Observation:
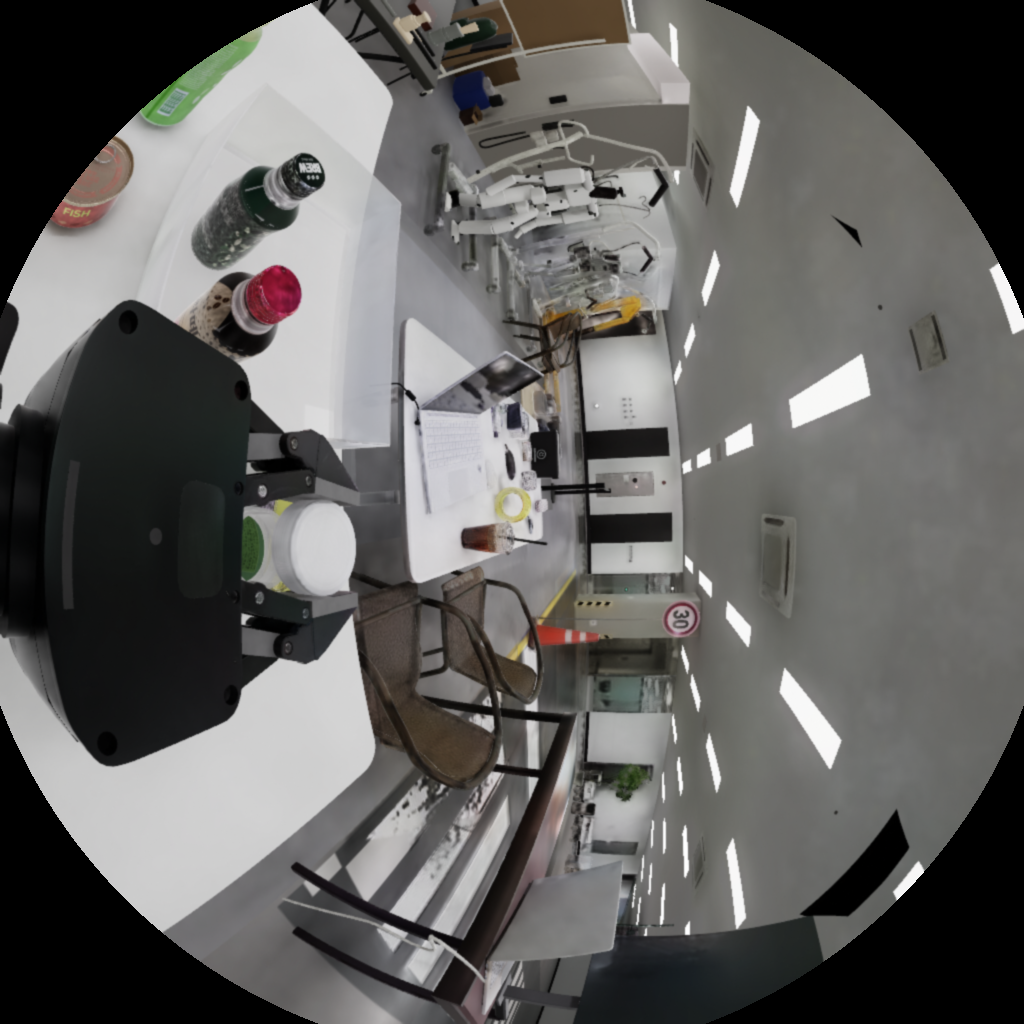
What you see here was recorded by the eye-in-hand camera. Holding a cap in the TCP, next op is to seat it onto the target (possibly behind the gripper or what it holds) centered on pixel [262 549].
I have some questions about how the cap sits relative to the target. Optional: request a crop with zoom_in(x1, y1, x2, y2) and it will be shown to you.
zoom_in(190, 430, 370, 610)
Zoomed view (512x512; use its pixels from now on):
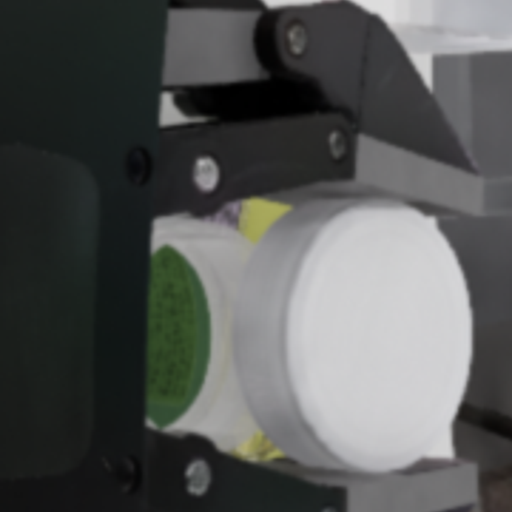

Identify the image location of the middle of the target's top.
(206, 339)

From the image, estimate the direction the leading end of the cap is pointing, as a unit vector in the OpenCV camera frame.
[-0.96, 0.03, 0.28]

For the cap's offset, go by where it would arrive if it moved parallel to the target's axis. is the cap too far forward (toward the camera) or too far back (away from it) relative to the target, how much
too far back, 10.8 mm

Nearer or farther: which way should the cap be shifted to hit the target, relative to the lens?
Nearer

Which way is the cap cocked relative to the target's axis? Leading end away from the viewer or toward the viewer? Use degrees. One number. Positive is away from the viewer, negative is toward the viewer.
-1

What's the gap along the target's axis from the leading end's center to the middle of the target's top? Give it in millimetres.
18.2 mm

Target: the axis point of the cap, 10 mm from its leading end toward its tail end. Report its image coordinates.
(380, 335)

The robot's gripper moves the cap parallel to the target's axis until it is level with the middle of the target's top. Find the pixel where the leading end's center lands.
(260, 330)

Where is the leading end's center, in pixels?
(333, 333)

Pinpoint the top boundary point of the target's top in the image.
(211, 221)
